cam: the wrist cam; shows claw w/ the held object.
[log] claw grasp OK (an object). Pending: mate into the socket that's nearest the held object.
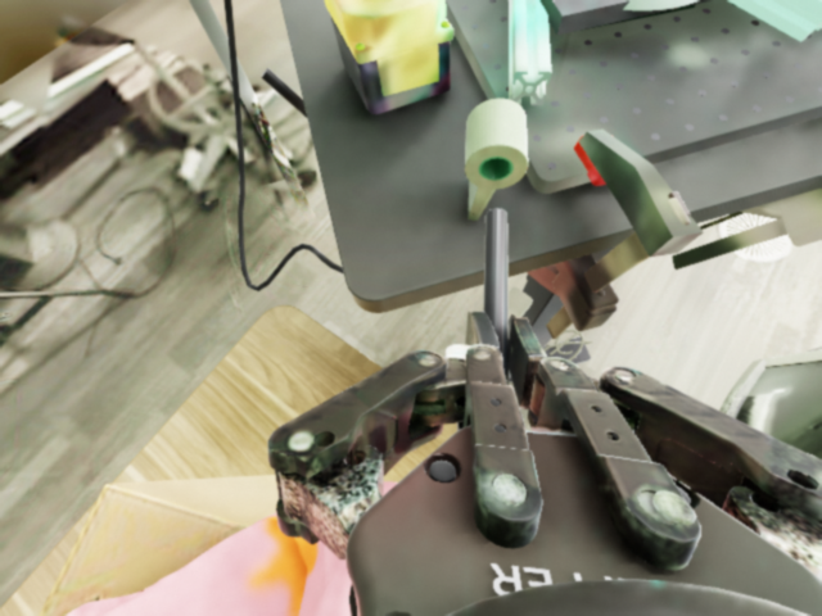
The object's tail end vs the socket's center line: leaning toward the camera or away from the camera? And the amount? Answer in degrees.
toward, 1.0 degrees

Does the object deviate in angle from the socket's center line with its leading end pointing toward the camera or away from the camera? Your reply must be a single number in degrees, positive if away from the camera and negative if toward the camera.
1.0

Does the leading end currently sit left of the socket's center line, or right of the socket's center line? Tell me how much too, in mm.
right, 0.2 mm
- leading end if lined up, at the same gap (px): (496, 221)
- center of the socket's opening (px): (495, 169)
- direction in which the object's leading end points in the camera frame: [0.09, -0.91, 0.39]

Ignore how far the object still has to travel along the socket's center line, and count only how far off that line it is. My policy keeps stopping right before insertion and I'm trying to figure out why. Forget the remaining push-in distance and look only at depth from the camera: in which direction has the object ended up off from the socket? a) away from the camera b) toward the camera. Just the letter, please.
b

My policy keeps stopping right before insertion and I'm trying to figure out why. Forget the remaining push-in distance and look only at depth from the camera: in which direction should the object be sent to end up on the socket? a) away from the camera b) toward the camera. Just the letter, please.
a
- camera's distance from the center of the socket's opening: 23.7 cm
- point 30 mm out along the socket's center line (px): (495, 212)
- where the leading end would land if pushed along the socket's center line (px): (496, 159)
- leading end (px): (496, 213)
